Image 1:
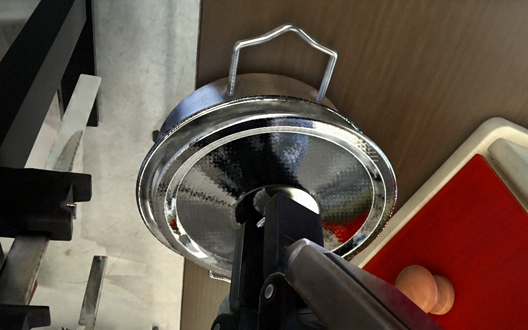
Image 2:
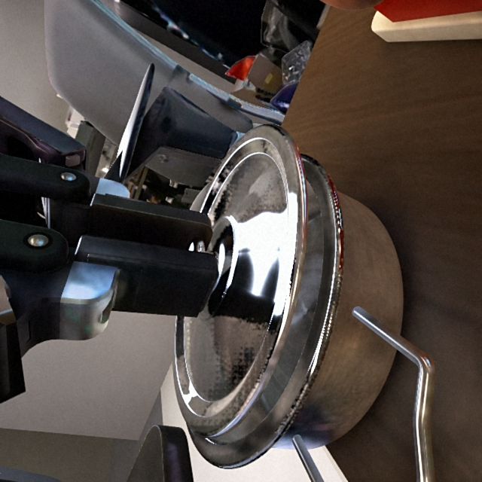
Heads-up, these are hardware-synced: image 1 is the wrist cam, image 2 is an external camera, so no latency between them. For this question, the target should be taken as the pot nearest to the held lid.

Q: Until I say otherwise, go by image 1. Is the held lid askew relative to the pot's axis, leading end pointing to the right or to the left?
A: right

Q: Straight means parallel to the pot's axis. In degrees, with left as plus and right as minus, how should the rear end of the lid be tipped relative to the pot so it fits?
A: -4.7°
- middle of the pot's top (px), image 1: [259, 199]
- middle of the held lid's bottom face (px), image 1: [275, 208]
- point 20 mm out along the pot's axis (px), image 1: [266, 236]
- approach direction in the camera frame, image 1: [-0.13, -0.66, 0.74]
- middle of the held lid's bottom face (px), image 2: [223, 269]
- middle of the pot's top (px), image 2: [235, 290]
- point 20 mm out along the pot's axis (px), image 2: [180, 274]
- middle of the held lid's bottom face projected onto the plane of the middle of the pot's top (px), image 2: [240, 274]
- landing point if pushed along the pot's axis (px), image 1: [272, 197]

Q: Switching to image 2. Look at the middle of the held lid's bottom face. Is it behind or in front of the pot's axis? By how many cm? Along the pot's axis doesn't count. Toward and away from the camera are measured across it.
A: 0.0 cm
